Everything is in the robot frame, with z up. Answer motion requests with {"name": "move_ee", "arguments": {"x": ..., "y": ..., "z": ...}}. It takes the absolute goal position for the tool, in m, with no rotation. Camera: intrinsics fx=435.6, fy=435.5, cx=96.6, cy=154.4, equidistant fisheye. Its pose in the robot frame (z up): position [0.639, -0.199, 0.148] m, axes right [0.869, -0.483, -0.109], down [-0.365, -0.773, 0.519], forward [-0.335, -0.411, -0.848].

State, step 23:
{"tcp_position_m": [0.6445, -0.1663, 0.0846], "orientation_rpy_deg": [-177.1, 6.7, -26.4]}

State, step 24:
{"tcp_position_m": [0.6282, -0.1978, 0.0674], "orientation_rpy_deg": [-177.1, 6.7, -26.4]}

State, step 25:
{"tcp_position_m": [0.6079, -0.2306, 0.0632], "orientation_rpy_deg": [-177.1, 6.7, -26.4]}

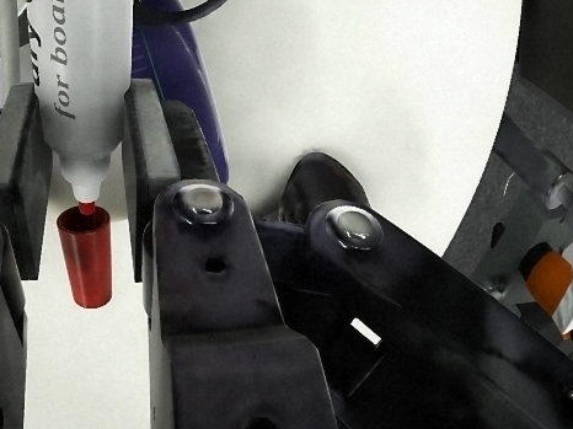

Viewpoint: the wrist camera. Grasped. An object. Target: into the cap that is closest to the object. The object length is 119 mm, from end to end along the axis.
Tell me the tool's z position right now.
0.0632

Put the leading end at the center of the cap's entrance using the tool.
{"name": "move_ee", "arguments": {"x": 0.6025, "y": -0.2363, "z": 0.0569}}

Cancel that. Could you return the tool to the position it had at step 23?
{"name": "move_ee", "arguments": {"x": 0.6445, "y": -0.1663, "z": 0.0846}}
